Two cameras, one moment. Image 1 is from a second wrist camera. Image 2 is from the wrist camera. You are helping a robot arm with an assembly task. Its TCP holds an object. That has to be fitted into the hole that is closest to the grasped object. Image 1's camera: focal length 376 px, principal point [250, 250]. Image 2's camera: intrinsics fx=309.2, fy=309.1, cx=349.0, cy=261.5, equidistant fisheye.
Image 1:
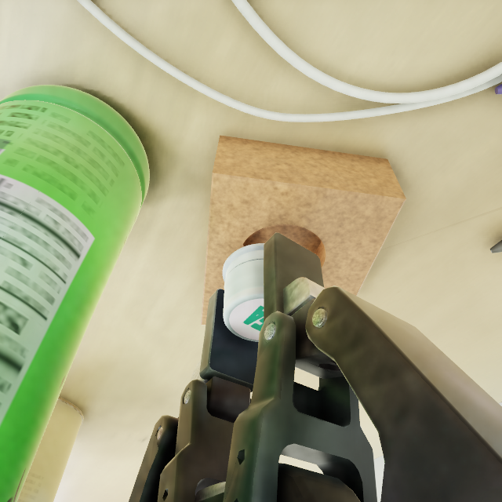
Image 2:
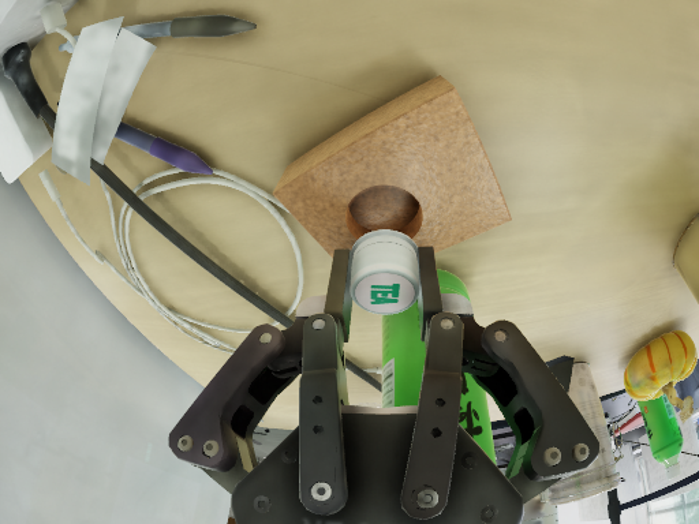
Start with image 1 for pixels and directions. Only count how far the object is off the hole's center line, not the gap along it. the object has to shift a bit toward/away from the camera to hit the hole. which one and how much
away, 7.0 mm
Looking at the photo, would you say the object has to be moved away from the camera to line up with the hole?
Yes
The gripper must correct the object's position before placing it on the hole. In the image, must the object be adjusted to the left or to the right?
To the right
